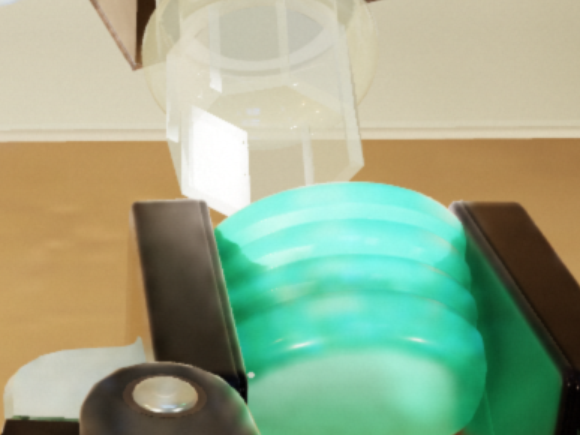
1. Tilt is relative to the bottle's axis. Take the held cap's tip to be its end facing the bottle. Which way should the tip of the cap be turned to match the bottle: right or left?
Right
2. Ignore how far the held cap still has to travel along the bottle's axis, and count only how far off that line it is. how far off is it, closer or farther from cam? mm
closer, 2 mm
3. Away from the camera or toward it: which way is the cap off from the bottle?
toward
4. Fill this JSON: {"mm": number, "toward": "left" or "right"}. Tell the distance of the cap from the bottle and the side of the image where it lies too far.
{"mm": 5, "toward": "right"}
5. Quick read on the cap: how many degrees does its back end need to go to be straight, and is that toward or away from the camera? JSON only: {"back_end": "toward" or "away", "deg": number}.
{"back_end": "toward", "deg": 13}
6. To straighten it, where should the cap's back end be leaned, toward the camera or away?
It should be leaned toward the camera.
